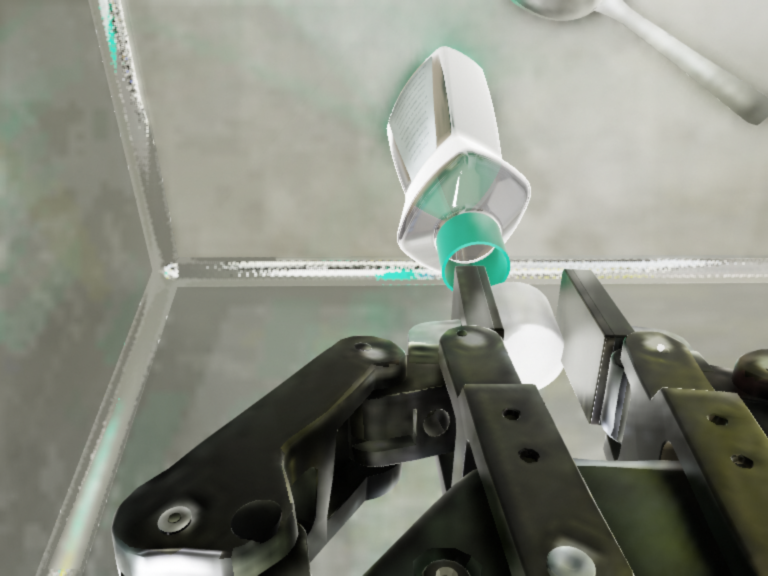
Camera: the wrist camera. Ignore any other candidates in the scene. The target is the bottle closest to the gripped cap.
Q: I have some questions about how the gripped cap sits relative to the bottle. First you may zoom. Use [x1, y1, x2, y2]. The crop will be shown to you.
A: [380, 160, 600, 380]
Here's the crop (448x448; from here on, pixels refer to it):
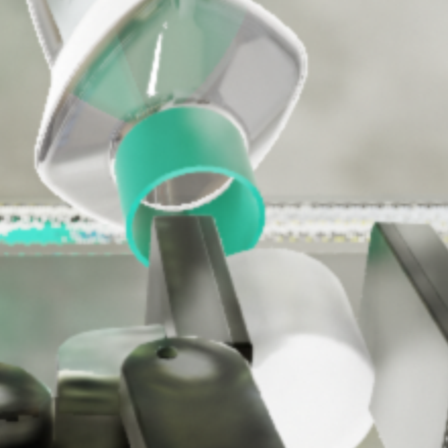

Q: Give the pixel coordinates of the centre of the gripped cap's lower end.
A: (258, 321)

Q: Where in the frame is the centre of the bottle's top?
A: (195, 224)

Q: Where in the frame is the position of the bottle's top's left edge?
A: (126, 242)

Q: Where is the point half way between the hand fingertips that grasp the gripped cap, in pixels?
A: (278, 304)

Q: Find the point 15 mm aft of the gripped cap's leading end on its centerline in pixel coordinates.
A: (281, 393)

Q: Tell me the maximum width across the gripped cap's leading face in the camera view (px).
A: 180 px

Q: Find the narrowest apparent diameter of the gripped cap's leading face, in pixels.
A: 140 px

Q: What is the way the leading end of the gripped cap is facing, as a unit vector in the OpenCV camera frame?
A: [-0.03, -0.55, 0.83]

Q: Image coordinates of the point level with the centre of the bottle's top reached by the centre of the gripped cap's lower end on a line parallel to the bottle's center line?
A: (231, 224)

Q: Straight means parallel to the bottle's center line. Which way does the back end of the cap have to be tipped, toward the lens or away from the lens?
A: Away from the lens

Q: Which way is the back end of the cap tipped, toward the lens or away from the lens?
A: Toward the lens

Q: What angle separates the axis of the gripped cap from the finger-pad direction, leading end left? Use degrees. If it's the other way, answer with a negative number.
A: 2

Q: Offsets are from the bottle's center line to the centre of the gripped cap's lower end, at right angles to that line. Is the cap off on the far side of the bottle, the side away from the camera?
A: Yes

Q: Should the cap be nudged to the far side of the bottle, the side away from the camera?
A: No

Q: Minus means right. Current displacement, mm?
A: -4.8 mm

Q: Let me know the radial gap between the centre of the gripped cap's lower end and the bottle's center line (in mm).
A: 5.2 mm
